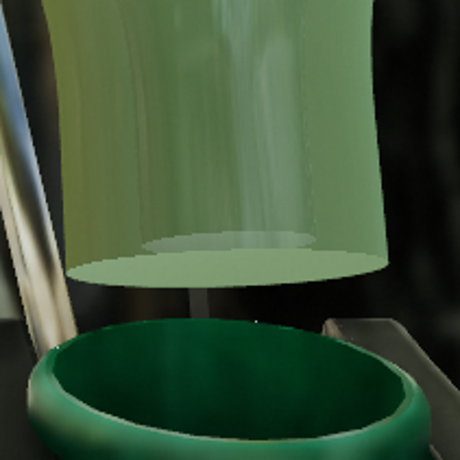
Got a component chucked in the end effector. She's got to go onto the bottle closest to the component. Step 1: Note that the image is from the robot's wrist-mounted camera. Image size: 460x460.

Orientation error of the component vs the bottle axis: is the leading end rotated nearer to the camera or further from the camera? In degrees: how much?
23 degrees nearer
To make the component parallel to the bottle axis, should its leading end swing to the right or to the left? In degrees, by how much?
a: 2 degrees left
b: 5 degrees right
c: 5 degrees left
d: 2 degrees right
c
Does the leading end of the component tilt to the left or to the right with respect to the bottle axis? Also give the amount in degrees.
5 degrees right
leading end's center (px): [225, 374]
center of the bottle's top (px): [224, 269]
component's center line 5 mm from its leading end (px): [224, 435]
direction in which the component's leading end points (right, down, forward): [0.00, -0.99, -0.13]
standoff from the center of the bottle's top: 8.2 mm
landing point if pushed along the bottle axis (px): [219, 271]
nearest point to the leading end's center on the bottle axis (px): [231, 374]
